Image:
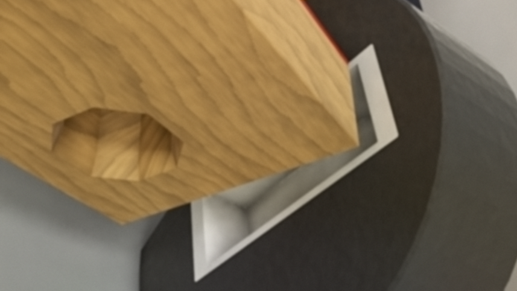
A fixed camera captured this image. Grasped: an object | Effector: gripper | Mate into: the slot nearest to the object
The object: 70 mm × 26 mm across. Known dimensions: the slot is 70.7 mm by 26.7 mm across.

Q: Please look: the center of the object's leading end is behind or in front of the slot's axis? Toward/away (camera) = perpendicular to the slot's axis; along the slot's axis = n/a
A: In front

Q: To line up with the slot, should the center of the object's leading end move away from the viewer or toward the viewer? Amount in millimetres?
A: Away, 3.3 mm

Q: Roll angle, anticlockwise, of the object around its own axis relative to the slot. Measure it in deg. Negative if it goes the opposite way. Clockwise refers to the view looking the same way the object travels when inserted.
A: -6

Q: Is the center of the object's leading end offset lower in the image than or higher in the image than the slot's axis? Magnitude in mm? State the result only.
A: Higher, 1.6 mm

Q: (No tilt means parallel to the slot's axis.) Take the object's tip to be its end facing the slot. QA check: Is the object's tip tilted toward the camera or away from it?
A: The tip is tilted 16° away from the camera.

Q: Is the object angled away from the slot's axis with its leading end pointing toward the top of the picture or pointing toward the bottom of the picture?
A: Down
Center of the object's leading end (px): [231, 145]
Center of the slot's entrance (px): [277, 170]
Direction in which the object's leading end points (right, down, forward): [0.45, 0.45, 0.77]
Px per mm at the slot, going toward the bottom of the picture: 3.5
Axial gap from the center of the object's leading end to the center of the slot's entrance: 19.1 mm
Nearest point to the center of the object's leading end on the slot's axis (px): [223, 148]
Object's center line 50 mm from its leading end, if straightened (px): [47, 70]
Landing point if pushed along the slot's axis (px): [286, 168]
